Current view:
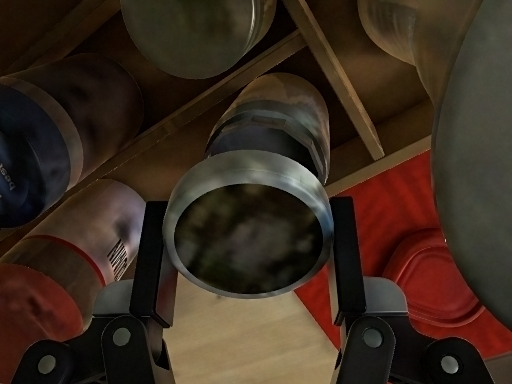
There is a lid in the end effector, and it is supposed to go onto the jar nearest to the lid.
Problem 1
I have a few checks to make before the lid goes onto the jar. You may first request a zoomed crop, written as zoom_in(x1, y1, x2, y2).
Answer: zoom_in(110, 50, 360, 300)
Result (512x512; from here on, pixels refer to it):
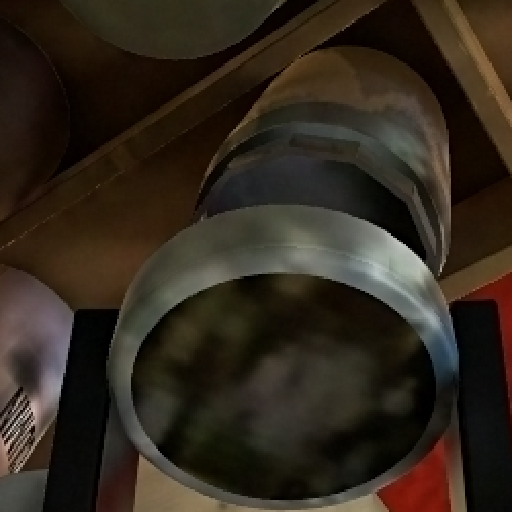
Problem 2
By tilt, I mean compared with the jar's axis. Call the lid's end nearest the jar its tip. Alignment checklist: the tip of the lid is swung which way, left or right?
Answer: left
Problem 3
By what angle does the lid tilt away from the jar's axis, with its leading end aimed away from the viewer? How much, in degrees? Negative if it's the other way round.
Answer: -7
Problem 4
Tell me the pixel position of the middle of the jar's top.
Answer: (308, 267)
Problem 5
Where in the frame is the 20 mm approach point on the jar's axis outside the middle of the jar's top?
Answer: (293, 318)
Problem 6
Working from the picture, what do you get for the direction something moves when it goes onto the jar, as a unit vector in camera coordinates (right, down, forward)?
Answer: [0.14, -0.46, 0.88]
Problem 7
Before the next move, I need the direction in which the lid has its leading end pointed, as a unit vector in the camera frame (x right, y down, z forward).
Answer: [0.00, -0.60, 0.80]
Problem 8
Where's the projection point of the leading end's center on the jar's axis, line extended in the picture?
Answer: (284, 345)
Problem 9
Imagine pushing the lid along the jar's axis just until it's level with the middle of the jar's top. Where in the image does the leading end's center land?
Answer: (309, 269)
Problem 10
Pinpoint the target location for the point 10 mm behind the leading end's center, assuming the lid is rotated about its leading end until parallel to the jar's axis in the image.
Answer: (275, 381)
